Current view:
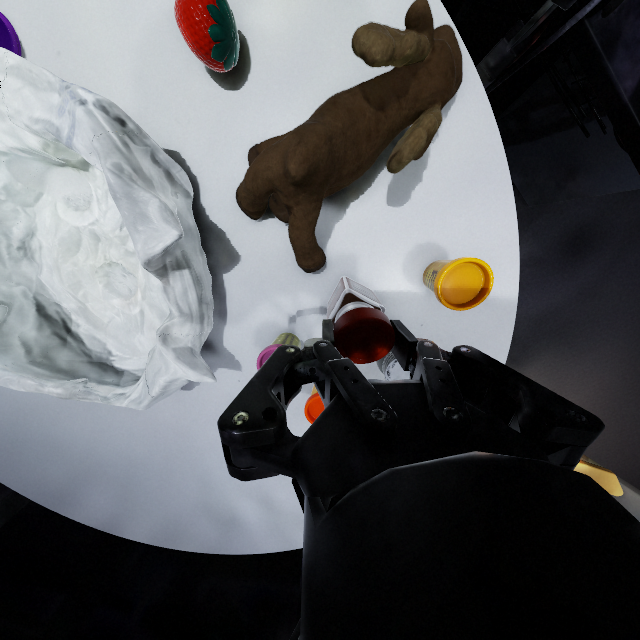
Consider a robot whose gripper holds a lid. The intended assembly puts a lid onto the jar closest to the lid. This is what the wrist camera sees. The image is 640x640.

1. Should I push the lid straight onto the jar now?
Not yet. Tilt the lid's back end 16 degrees towards the camera, pivoting on its leading end. Shift the lid 1 mm left and 2 mm away from the camera. Then push it straight on.
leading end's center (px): (361, 331)
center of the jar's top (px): (358, 329)
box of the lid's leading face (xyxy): [332, 306, 390, 352]
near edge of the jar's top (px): (352, 307)
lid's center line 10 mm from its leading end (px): (363, 340)
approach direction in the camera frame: [0.06, -0.34, 0.94]
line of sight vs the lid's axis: 40 degrees
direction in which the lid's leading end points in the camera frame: [-0.02, -0.59, 0.81]
